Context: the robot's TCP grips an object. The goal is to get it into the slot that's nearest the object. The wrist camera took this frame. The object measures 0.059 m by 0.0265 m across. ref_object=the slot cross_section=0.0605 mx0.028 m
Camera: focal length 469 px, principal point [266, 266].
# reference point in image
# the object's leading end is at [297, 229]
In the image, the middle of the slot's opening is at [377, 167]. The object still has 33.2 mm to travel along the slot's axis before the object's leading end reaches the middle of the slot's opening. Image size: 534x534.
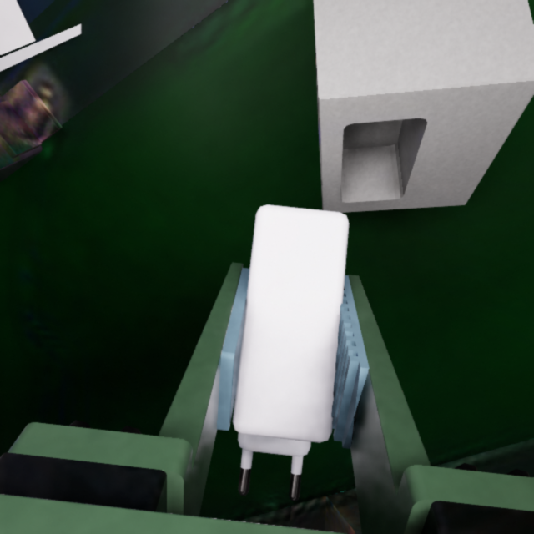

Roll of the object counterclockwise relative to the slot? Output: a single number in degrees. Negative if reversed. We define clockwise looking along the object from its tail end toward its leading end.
-8
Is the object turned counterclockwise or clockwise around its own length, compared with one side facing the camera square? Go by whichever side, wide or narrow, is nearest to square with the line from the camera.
clockwise
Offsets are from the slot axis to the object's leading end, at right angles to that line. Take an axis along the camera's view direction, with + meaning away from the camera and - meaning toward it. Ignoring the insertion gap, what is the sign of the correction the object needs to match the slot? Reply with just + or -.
+
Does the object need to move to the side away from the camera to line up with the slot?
Yes
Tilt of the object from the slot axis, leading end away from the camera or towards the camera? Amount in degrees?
towards, 8°
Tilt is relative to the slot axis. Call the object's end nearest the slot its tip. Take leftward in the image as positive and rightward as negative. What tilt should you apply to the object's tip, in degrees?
8°
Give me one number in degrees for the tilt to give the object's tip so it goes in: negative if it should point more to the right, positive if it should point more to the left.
+8°
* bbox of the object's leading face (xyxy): [259, 200, 349, 249]
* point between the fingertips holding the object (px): [290, 303]
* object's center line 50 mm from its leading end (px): [282, 379]
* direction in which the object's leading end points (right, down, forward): [0.11, -0.98, 0.15]
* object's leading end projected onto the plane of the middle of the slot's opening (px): [294, 144]
